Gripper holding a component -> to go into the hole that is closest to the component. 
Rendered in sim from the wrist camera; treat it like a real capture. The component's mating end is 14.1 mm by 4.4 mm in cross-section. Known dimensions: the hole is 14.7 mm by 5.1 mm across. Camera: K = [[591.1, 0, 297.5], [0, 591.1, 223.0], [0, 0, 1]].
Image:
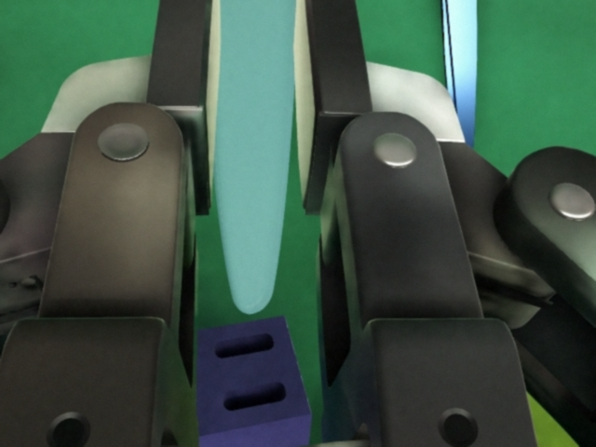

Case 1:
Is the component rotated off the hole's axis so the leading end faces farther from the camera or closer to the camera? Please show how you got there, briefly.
If it were straight, the component would be seen about 37° from end-on
It's seen about 48° from end-on
Its rear end leans 48 - 37 = 11° farther from the camera, so its leading end points closer to the camera
So: closer

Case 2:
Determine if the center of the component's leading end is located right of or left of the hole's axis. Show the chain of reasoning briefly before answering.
Leading end at [252, 311], hole at [244, 345]
Gap along the axis ≈ 13.5 mm
Pushed straight in, it lands at [253, 344]
Its miss has a component of 9.3 px right
Scale that way ≈ 4.04 px/mm
Offset = 9.3 / 4.04 = 2.3 mm
So: right

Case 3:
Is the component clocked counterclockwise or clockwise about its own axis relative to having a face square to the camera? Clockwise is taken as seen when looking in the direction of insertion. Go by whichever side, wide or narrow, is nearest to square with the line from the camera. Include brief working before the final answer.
Across its leading end, its midline runs from [241, 315] to [264, 307]
Square to the camera, that would run from [240, 311] to [265, 311]
So it's rolled about 24° counterclockwise
So: counterclockwise

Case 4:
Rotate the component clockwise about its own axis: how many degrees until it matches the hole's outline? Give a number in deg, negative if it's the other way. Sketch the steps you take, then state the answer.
Across its leading end, its midline runs from [241, 315] to [264, 307]
Matched to the hole, that would run from [240, 313] to [265, 309]
So it's rolled about 14° counterclockwise
So: 14
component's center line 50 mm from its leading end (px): [251, 109]
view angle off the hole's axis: 34°
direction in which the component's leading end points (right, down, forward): [-0.04, 0.84, 0.55]
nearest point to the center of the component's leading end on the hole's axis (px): [242, 312]
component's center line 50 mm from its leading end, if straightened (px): [249, 135]
